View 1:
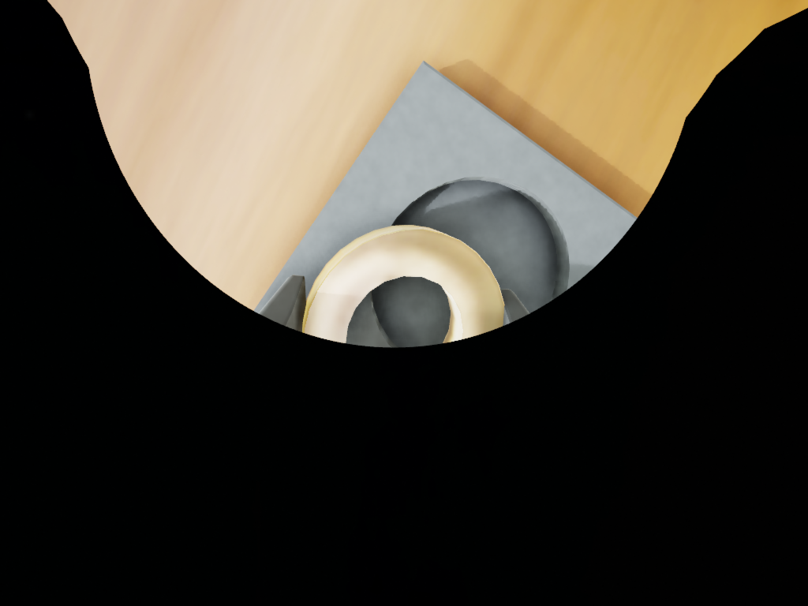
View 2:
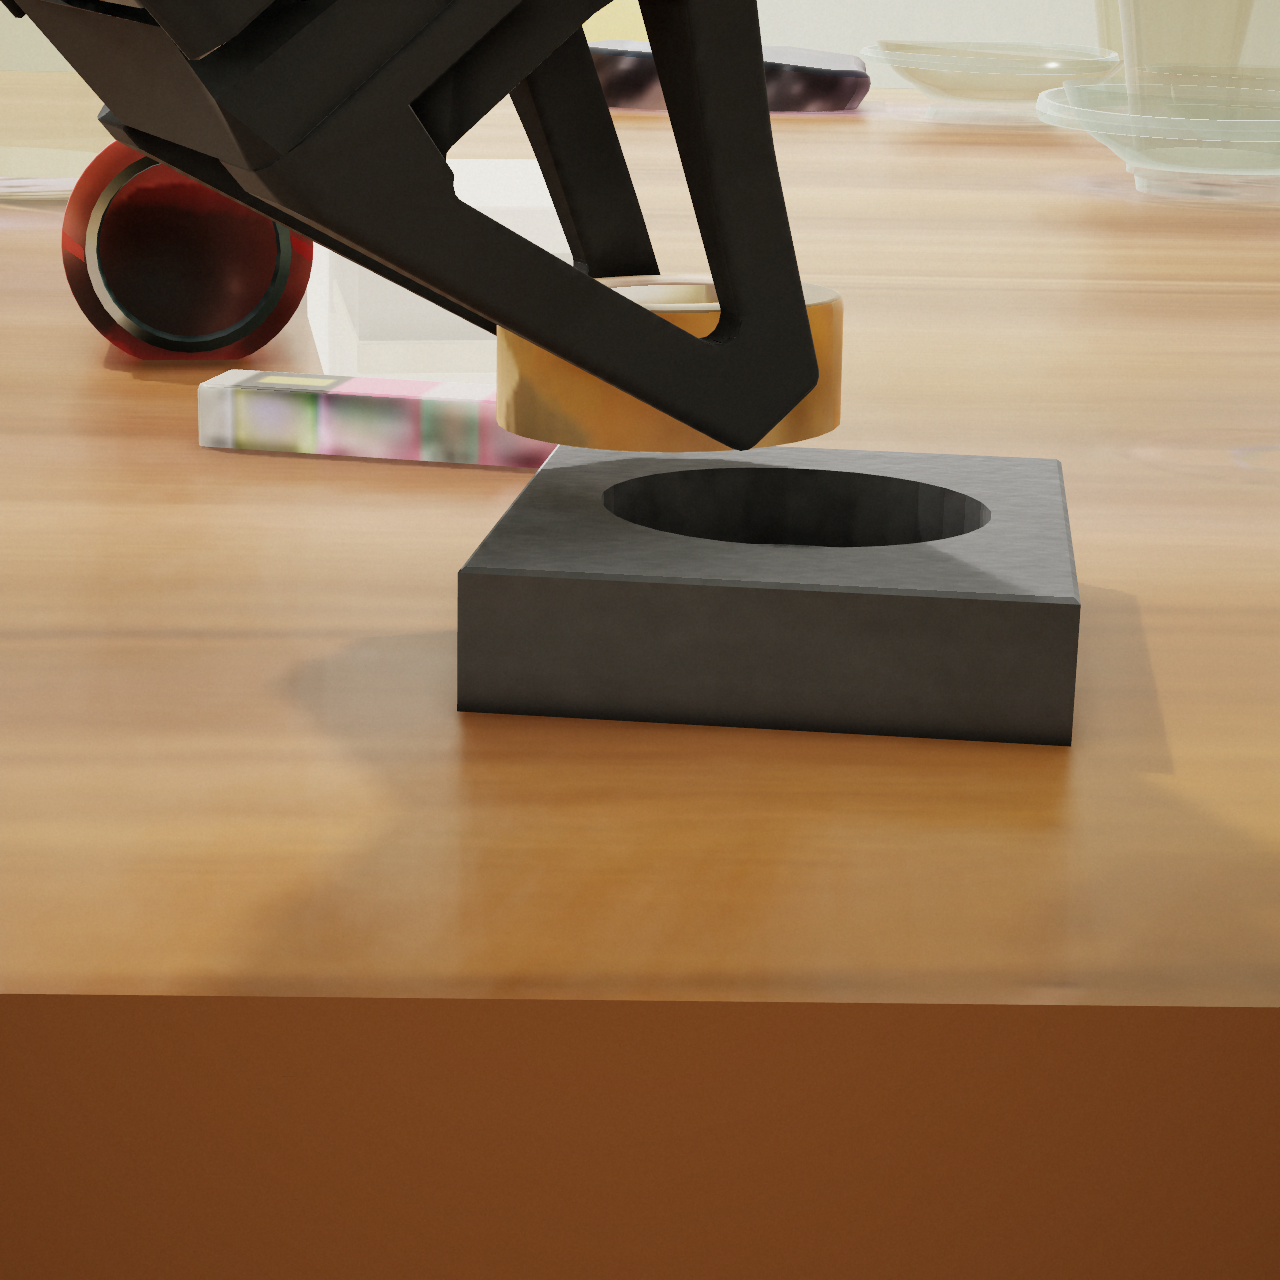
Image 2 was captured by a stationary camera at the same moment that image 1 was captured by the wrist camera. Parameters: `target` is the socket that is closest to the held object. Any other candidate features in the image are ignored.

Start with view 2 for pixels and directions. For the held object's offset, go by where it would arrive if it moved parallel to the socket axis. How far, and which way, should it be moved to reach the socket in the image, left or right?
17 mm right
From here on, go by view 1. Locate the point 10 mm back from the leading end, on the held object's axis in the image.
(396, 329)
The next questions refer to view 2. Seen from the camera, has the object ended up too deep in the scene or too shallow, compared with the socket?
Too deep
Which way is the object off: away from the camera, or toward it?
away
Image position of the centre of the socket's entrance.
(794, 504)
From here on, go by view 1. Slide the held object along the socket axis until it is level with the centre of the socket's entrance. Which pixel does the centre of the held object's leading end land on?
(395, 316)
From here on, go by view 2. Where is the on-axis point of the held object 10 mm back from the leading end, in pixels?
(667, 347)
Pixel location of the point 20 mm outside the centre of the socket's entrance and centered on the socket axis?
(800, 354)
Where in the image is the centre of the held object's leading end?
(667, 420)
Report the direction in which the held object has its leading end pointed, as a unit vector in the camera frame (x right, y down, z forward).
[0.01, 0.96, 0.28]
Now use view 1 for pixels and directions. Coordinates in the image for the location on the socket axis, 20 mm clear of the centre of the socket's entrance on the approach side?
(482, 285)
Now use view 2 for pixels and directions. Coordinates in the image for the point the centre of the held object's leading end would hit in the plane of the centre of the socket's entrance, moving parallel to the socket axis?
(666, 482)
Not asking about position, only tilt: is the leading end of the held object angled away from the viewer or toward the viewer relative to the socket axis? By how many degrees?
1° away
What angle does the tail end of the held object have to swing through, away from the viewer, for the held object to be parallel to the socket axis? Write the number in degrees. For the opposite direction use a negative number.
1
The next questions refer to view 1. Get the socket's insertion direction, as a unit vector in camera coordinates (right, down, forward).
[-0.03, -0.12, 0.99]
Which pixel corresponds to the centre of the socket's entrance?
(469, 278)
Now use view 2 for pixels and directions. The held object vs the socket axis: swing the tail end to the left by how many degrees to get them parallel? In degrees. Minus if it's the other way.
-2
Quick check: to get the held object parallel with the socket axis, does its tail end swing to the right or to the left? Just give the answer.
Right
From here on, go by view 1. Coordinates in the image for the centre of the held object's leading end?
(395, 321)
